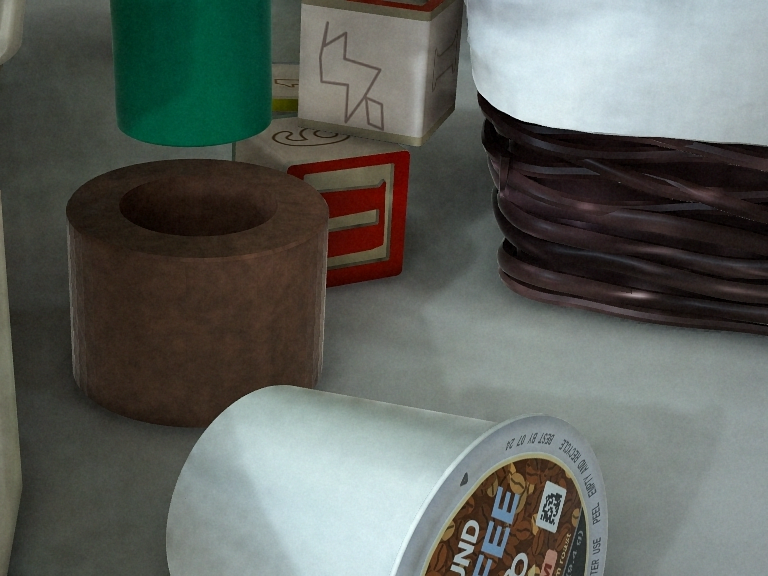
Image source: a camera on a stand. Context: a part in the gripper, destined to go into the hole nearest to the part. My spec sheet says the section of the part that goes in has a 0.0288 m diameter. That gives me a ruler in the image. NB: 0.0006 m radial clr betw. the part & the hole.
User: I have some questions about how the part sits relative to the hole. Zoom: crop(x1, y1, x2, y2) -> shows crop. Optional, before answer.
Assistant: crop(0, 0, 380, 380)
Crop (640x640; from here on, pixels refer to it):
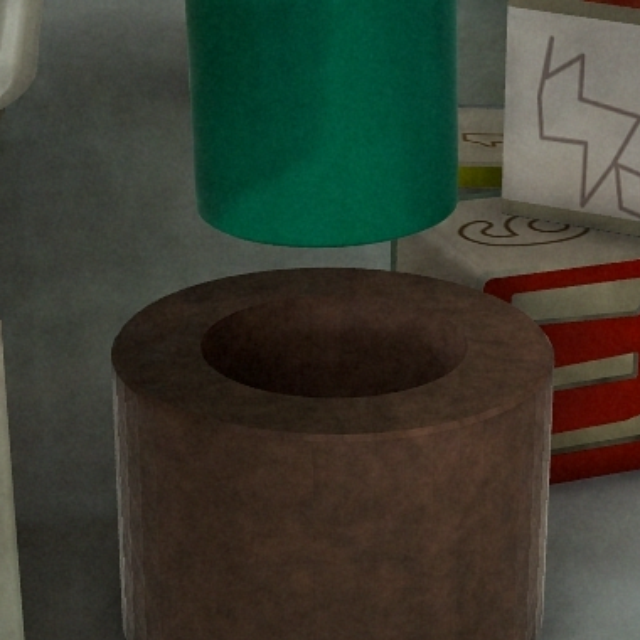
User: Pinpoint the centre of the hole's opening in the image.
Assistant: (335, 344)
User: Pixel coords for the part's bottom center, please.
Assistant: (328, 204)
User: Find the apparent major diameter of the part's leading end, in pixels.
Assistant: 262
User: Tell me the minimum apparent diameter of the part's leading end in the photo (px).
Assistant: 85
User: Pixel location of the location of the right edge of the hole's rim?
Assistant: (469, 345)
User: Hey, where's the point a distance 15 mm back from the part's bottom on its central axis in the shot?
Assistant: (323, 70)
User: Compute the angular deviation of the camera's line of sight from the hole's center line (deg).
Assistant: 67.3
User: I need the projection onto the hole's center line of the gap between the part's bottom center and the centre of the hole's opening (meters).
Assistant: 0.0165
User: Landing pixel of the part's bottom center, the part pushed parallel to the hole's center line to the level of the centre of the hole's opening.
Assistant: (328, 344)
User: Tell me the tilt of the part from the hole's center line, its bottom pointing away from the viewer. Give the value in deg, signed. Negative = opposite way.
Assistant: -0.5
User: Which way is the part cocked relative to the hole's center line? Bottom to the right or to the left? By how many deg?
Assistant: 2.1 degrees right
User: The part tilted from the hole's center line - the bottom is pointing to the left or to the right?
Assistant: Right
